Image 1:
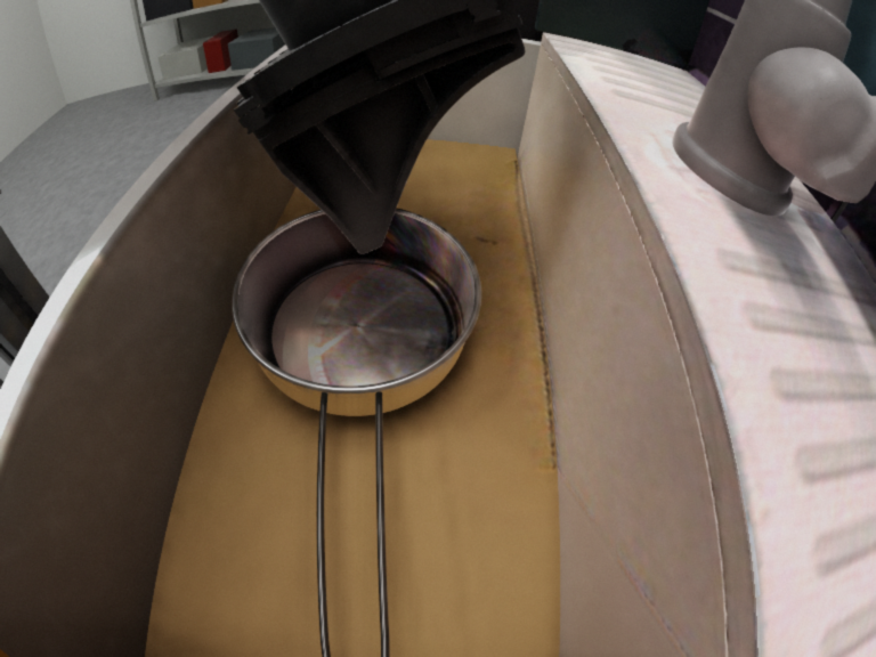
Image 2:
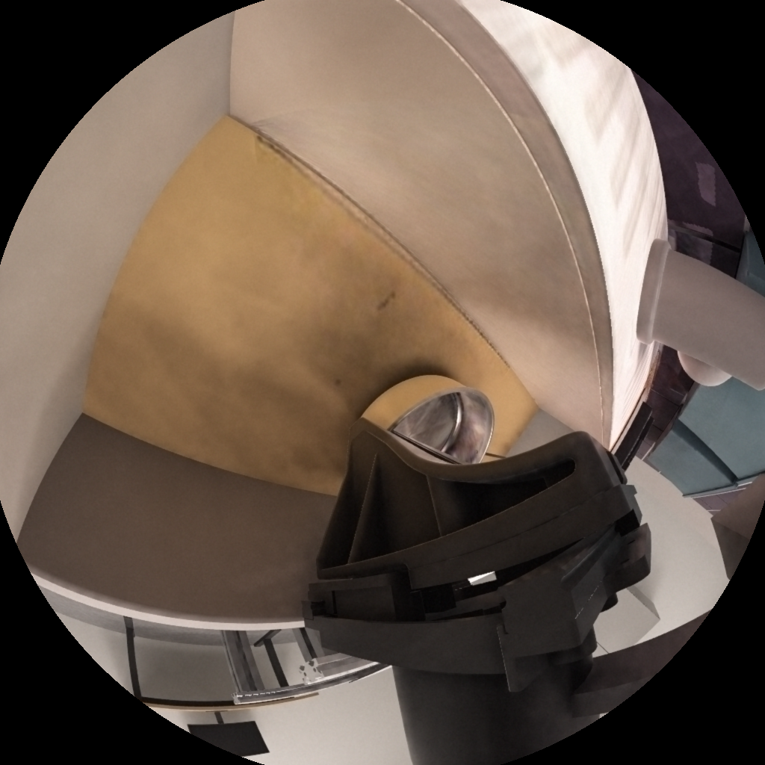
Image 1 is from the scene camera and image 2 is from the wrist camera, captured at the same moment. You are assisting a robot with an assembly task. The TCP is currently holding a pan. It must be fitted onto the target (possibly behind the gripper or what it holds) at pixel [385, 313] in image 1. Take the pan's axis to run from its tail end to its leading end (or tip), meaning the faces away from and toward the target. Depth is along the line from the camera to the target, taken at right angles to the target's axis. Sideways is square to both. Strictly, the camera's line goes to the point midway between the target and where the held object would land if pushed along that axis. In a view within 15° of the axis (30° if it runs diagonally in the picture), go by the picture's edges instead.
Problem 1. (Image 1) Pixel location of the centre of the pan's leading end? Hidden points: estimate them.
(358, 327)

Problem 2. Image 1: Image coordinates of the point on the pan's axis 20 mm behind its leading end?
(356, 297)

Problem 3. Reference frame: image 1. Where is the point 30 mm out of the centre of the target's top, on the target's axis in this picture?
(383, 267)

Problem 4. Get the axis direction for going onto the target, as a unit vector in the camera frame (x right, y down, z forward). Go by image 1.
[-0.07, 0.60, 0.80]

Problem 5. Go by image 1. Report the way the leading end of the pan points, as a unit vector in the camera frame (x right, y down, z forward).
[-0.10, 0.60, 0.79]

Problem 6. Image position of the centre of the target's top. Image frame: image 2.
(405, 416)

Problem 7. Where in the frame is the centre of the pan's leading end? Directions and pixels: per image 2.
(408, 435)

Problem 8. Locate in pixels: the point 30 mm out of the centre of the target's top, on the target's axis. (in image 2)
(432, 443)

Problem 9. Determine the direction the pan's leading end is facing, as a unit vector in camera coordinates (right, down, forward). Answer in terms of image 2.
[-0.47, -0.40, 0.79]

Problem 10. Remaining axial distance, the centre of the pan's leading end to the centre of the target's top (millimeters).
2.4 mm

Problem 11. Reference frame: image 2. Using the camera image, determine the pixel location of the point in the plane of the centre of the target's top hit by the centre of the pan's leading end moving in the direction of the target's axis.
(406, 433)

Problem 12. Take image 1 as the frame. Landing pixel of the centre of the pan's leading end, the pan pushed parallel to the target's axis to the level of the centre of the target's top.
(359, 330)

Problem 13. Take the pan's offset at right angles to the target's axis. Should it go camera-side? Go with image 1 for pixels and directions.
No.

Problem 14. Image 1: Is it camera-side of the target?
Yes.

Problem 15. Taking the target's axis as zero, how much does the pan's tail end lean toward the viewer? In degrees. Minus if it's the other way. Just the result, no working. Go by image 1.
0

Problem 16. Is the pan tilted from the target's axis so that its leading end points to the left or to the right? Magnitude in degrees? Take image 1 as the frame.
2 degrees left

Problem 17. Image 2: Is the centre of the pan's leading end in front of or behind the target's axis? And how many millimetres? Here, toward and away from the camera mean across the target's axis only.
13.5 mm behind

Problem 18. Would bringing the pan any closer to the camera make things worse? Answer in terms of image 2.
No
